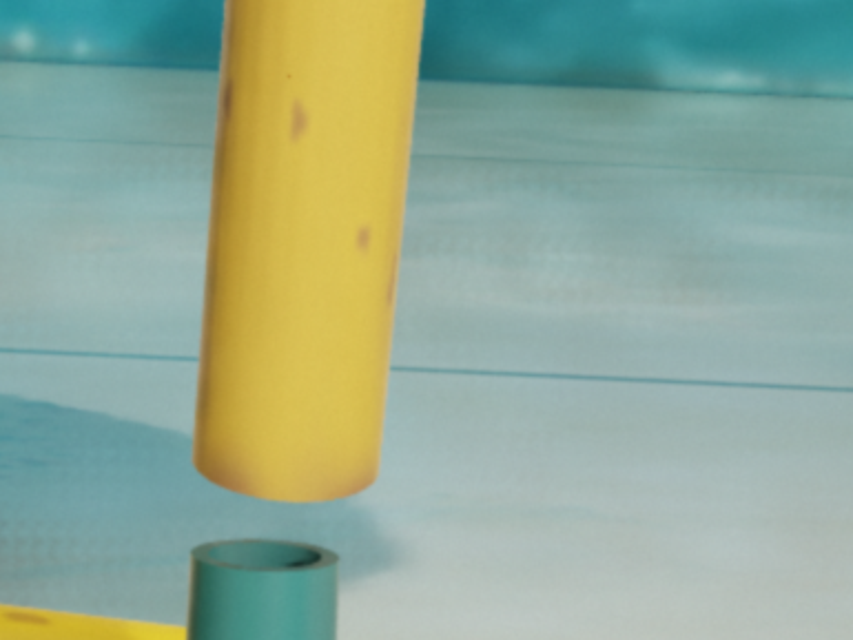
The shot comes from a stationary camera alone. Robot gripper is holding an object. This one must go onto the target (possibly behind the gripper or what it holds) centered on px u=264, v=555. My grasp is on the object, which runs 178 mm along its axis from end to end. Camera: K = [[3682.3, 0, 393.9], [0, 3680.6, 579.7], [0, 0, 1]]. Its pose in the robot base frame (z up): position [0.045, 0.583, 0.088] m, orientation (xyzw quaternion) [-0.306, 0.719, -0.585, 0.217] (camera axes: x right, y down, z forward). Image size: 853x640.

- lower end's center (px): [285, 462]
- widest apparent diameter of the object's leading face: 188 px
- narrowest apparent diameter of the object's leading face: 75 px
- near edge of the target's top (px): [263, 571]
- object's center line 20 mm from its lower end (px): [300, 282]
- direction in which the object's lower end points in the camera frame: [-0.09, 0.90, 0.43]
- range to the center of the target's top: 38.5 cm
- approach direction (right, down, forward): [-0.05, 0.97, 0.22]
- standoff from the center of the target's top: 10 mm
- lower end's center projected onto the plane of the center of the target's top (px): [281, 556]

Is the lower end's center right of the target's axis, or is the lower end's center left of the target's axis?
right

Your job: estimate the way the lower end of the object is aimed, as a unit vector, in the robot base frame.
[0.18, -0.12, -0.98]

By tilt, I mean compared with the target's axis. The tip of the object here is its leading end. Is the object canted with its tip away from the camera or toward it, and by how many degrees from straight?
Tip away from the camera, 13°

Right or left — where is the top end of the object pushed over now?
It is pushed over to the right.

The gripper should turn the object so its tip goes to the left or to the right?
So the tip goes to the right.

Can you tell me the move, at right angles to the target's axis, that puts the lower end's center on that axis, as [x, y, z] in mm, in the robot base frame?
[1.5, 1.0, 0.0]

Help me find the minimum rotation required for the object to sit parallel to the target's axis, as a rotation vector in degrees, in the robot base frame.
[7, 11, 0]

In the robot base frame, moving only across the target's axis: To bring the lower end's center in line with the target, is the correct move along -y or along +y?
+y
